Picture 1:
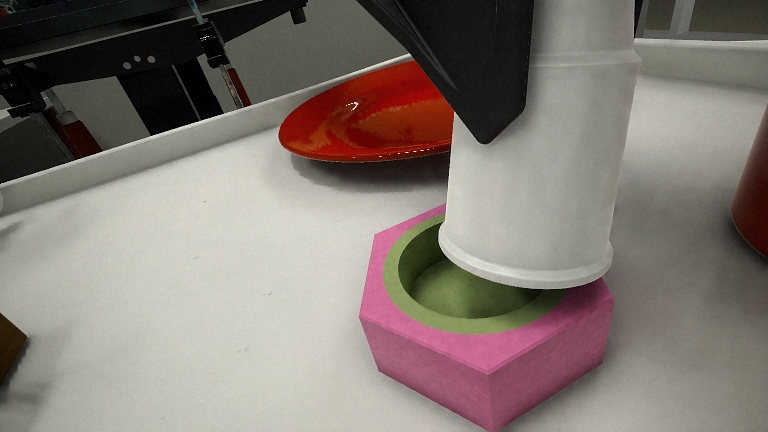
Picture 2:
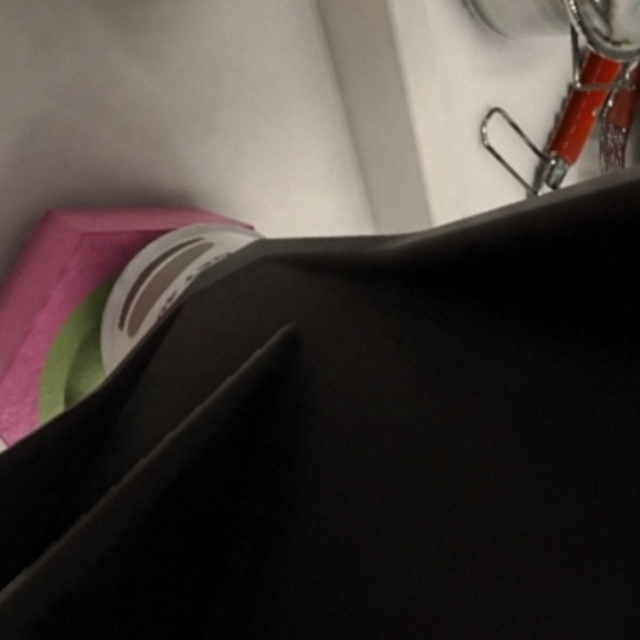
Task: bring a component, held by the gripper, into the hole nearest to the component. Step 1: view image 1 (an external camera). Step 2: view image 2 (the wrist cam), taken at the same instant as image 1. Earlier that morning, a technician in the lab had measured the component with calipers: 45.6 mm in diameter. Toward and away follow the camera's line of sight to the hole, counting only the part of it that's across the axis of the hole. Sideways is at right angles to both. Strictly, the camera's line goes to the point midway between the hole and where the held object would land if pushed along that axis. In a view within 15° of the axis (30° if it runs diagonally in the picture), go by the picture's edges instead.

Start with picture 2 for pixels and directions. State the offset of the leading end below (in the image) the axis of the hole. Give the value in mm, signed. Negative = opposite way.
-13.3
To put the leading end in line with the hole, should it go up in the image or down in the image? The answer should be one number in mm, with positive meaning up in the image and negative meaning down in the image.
-13.3
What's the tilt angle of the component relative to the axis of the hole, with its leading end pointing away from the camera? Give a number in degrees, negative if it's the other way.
14
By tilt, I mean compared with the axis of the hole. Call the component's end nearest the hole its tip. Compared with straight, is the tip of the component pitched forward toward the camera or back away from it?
The tip is pitched back away from the camera.
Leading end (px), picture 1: (519, 243)
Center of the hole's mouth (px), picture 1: (470, 259)
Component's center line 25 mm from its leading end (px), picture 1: (529, 157)
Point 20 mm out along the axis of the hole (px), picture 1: (465, 207)
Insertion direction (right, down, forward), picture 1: [0.21, 0.82, 0.54]
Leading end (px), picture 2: (210, 332)
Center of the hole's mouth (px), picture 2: (169, 378)
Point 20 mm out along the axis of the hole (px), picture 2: (214, 421)
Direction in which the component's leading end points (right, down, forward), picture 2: [-0.35, -0.12, 0.93]
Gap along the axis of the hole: 8.5 mm
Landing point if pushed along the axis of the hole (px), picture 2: (191, 318)
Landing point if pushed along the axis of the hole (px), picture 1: (519, 265)
